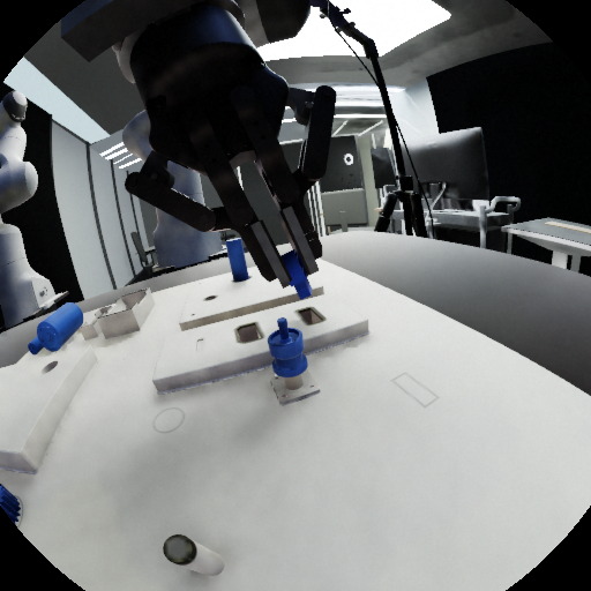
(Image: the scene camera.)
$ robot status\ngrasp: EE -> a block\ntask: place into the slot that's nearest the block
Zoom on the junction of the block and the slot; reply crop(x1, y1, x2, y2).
crop(250, 230, 370, 350)
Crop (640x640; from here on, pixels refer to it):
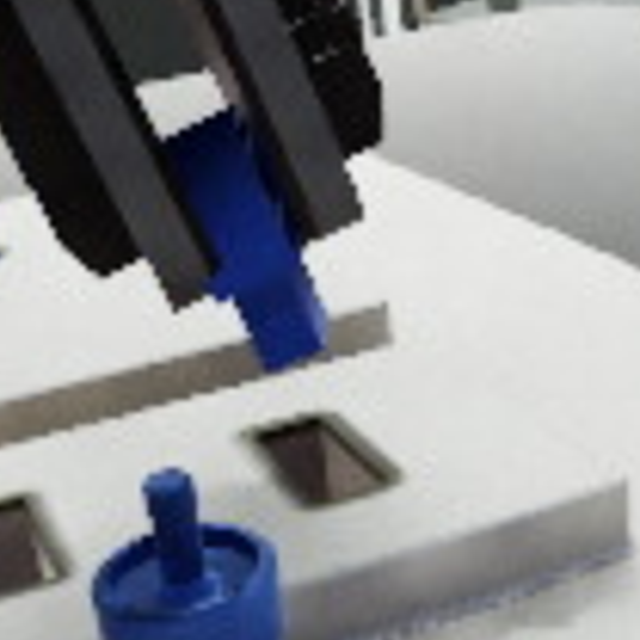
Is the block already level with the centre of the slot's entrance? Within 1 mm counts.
no
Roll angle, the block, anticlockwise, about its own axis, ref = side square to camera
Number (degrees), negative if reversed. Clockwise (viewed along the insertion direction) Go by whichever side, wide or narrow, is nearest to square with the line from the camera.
-7.9
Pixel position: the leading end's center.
(299, 343)
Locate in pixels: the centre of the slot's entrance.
(316, 456)
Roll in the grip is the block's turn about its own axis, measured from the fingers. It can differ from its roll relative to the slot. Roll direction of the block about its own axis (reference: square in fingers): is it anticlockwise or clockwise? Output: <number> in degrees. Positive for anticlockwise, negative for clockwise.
-11.0
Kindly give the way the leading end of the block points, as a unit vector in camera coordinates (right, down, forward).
[0.43, 0.89, 0.17]
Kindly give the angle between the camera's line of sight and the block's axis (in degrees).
79.2°
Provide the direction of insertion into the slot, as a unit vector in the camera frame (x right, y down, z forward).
[0.15, 0.92, 0.35]
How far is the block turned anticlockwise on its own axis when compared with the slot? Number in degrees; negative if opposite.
-20.3
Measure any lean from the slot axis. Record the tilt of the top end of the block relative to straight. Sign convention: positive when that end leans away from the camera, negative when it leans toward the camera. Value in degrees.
9.4°
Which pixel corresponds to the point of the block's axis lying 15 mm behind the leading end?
(239, 215)
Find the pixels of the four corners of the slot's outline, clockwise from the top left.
(252, 435), (321, 416), (387, 480), (310, 502)
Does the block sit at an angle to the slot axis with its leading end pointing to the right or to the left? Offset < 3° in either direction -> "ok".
right
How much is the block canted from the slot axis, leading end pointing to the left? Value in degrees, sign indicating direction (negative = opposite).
-16.8
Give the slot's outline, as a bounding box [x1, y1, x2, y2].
[252, 416, 387, 502]
